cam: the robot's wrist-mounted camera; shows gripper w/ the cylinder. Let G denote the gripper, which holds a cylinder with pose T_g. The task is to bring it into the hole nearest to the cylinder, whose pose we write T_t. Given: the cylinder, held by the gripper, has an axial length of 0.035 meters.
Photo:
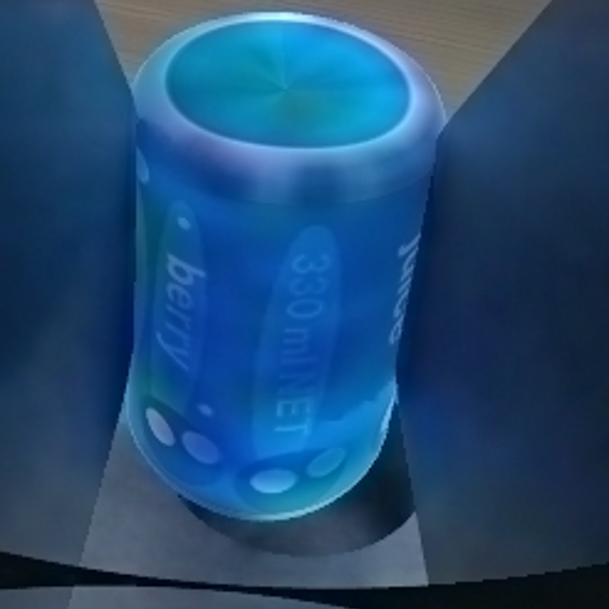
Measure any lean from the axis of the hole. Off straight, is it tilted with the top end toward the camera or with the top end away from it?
Top toward
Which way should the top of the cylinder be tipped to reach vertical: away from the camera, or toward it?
away
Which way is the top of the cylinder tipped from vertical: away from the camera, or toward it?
toward
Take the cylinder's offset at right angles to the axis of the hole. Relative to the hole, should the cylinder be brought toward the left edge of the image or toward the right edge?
It should be brought toward the right edge.
